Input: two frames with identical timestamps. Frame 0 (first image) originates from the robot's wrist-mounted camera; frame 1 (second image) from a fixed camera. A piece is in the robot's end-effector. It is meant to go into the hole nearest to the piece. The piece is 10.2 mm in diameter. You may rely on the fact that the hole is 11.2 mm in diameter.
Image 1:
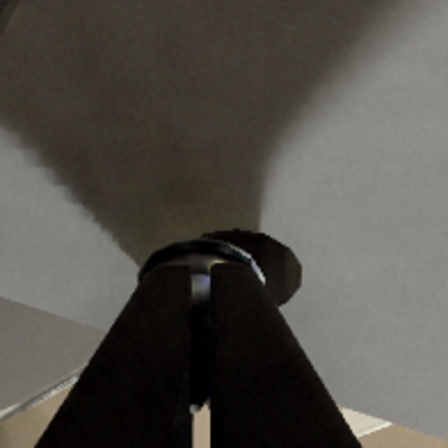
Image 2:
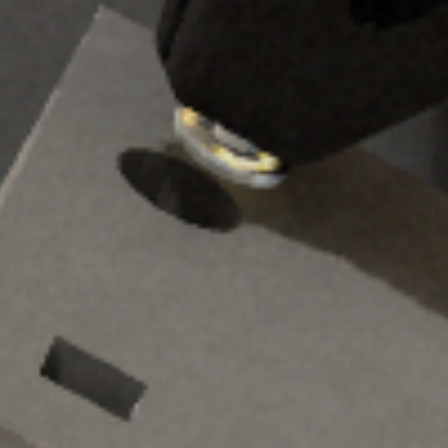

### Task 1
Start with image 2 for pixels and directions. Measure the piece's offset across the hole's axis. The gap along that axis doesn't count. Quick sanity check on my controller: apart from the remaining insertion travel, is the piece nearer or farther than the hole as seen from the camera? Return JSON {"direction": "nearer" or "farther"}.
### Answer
{"direction": "farther"}
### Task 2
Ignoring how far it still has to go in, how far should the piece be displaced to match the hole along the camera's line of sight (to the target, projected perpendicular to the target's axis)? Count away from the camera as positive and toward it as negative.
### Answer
-3.9 mm
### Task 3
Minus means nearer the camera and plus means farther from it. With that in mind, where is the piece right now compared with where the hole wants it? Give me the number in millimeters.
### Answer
+3.9 mm
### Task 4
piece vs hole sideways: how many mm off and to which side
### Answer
1.7 mm, right
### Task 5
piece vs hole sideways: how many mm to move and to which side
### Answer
1.7 mm, left
